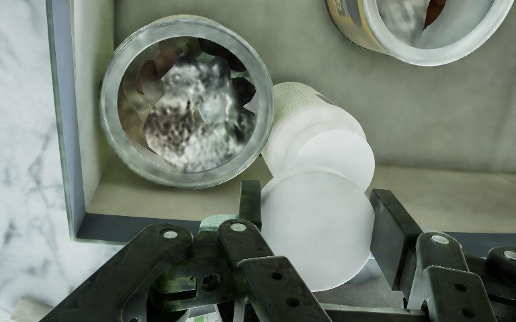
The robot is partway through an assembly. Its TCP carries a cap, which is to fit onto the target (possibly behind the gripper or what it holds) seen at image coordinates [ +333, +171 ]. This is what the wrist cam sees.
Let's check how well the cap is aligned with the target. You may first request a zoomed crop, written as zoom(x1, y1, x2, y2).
zoom(160, 62, 420, 322)
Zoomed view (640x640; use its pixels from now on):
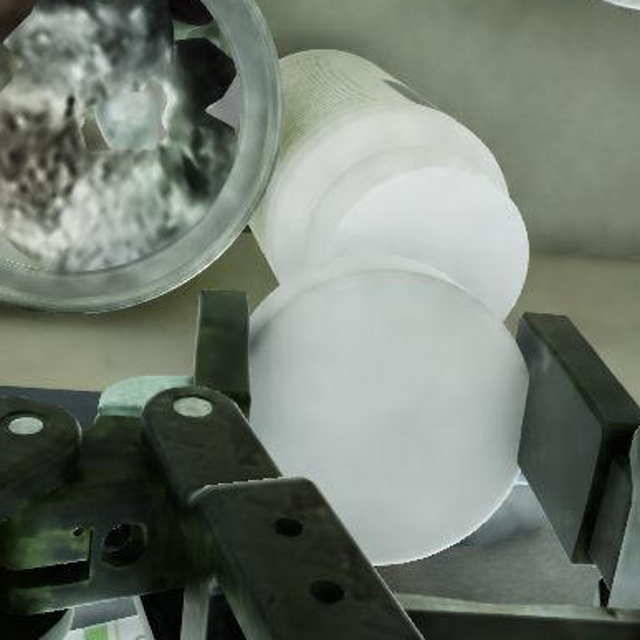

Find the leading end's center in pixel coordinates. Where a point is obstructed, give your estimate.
(366, 392)

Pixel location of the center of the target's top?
(426, 269)

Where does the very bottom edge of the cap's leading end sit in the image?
(364, 526)

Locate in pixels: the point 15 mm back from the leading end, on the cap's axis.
(381, 421)

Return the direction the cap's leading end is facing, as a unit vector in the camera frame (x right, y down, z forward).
[-0.04, -0.15, 0.99]

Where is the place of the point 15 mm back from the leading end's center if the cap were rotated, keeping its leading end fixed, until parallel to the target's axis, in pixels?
(393, 439)

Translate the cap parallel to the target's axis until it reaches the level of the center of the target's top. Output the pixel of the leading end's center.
(326, 323)

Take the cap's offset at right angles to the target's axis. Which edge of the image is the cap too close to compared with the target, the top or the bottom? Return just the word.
bottom

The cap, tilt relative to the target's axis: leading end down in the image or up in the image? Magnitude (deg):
down, 12°

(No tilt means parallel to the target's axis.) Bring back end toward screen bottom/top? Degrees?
Toward screen bottom, 12°

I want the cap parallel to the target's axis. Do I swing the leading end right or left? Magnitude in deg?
left, 7°

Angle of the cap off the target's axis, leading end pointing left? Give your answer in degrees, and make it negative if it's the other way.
-7

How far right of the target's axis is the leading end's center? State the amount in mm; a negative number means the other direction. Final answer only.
-19.3
